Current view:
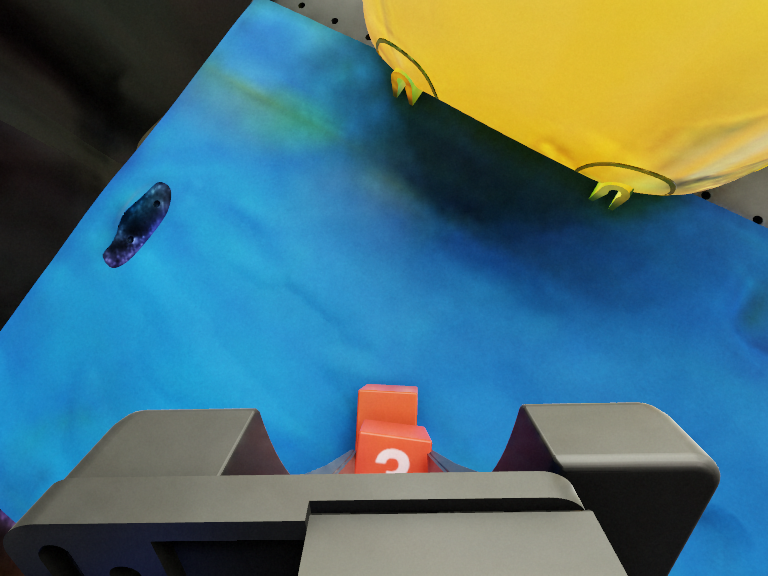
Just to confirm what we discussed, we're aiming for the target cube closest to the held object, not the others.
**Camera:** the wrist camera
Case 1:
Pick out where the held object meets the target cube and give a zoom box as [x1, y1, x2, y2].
[290, 330, 510, 550]
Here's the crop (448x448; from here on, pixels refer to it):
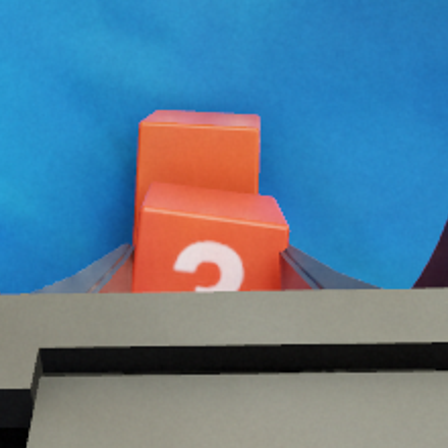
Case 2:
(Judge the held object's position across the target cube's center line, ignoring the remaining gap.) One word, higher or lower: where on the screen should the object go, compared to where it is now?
higher
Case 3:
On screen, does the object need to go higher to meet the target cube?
Yes
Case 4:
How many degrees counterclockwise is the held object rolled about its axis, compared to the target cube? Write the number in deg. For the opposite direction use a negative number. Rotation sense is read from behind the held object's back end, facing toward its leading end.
-4.3
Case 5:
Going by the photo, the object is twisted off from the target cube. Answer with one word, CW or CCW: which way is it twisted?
CW
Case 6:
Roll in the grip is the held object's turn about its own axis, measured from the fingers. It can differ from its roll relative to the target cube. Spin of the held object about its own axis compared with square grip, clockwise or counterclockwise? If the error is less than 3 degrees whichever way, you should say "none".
Clockwise
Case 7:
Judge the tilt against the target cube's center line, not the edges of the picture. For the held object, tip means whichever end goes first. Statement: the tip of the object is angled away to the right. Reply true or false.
false
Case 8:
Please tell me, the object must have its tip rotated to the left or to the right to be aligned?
To the right.
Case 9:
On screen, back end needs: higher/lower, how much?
Lower, 1.6°
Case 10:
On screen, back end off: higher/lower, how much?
Higher, 1.6°
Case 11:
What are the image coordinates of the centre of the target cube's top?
[196, 188]
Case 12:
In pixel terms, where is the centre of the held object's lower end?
[205, 255]
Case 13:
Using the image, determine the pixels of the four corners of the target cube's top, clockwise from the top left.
[137, 120], [260, 127], [257, 260], [131, 250]
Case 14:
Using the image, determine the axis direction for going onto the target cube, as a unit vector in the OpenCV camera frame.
[0.09, 0.17, 0.98]
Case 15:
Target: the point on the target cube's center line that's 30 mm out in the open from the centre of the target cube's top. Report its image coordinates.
[182, 220]
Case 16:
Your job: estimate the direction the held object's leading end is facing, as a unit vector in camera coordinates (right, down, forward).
[0.02, 0.20, 0.98]
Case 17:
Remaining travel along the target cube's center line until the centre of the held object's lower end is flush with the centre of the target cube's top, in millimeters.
Unclear from nearly end-on: probably 0 to 12 mm. A side view would help.
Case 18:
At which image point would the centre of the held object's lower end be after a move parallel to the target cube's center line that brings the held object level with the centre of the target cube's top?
[206, 252]
